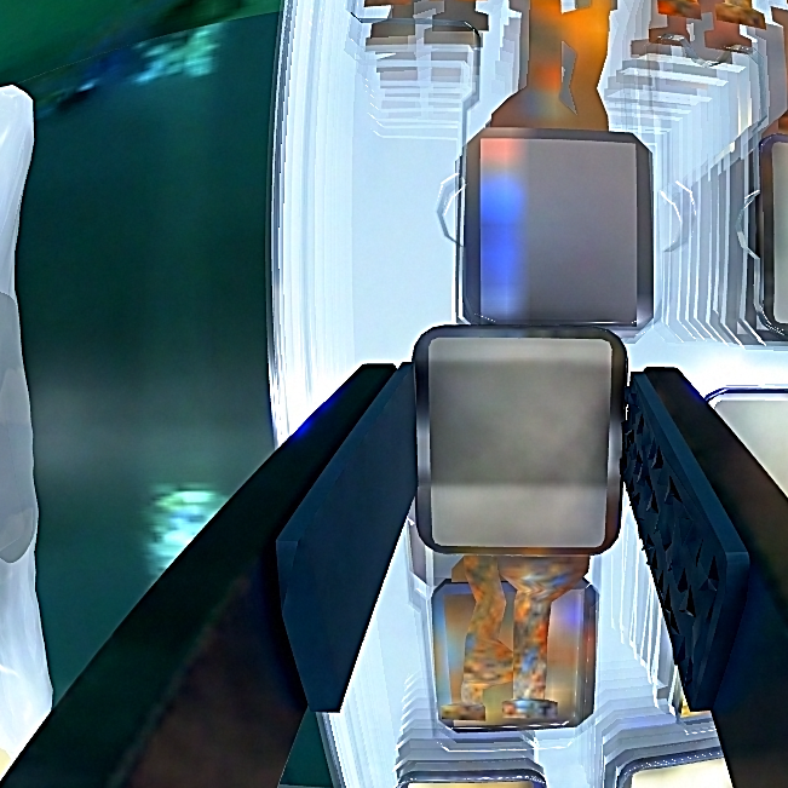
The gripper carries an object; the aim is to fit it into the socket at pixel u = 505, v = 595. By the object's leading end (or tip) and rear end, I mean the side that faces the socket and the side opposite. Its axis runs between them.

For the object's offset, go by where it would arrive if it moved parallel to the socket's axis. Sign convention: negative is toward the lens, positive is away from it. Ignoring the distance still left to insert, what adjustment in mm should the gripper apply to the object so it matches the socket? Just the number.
28.7
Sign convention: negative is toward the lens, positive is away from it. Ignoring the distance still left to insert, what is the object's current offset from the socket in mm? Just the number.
-28.7
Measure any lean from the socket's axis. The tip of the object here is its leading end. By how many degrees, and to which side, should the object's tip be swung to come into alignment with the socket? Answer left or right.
4 degrees, left
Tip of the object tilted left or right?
Right
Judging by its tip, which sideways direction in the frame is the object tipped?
Right
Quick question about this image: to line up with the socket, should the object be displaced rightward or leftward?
It should be displaced leftward.
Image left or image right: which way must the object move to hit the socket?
Image left
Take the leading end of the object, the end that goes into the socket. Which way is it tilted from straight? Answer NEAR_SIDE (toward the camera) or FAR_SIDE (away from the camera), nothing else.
FAR_SIDE
